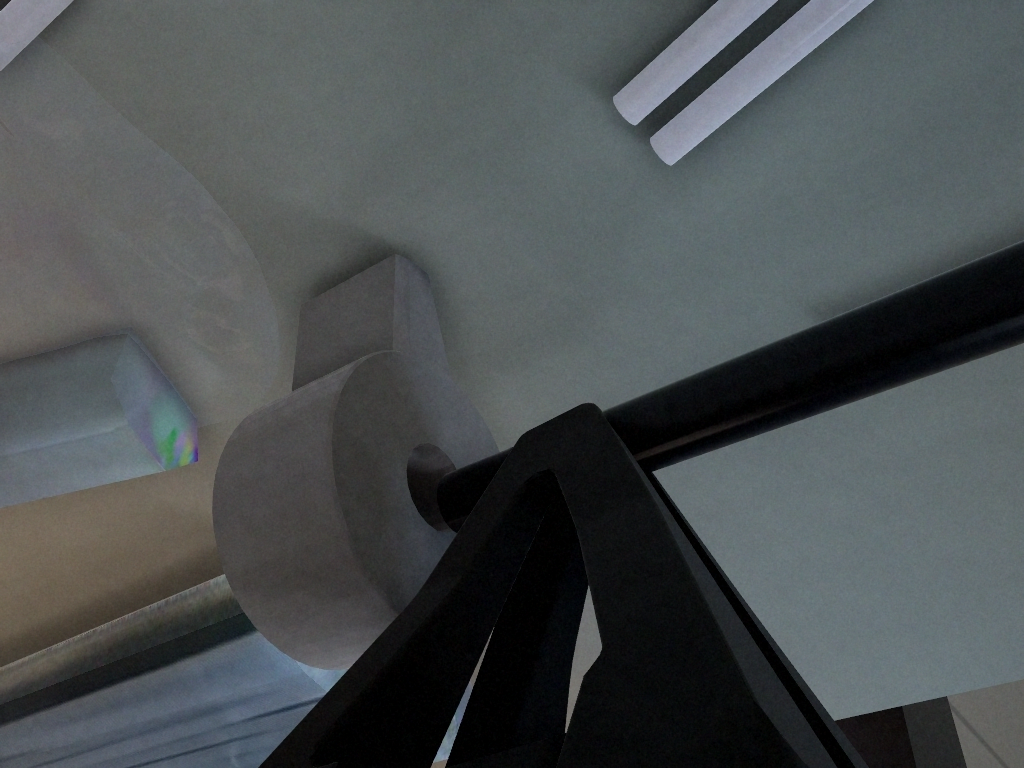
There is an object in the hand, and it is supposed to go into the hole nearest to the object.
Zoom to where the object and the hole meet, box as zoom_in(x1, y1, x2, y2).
zoom_in(370, 390, 580, 600)
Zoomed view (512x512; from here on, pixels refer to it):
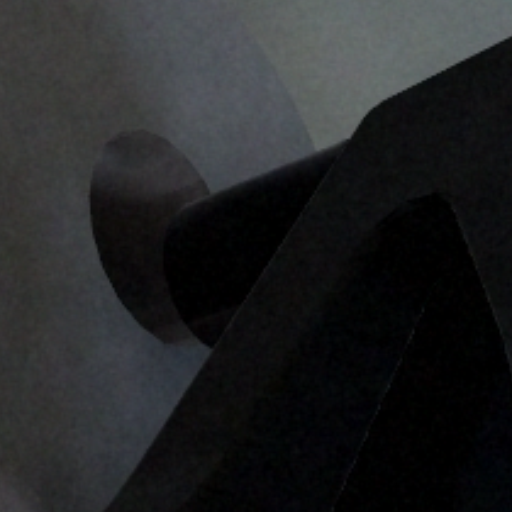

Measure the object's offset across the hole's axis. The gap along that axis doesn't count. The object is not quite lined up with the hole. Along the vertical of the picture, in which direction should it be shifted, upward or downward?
Upward

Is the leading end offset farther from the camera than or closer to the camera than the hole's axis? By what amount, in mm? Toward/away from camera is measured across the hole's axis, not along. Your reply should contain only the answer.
0.3 mm farther

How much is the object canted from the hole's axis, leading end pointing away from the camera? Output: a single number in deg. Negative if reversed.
4.3
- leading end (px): [217, 277]
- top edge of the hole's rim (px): [126, 129]
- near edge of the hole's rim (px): [99, 258]
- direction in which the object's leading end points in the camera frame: [-0.78, 0.36, 0.51]
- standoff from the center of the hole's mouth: 3.0 mm
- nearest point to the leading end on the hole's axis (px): [196, 224]
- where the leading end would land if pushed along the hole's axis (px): [184, 289]
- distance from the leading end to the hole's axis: 4.1 mm
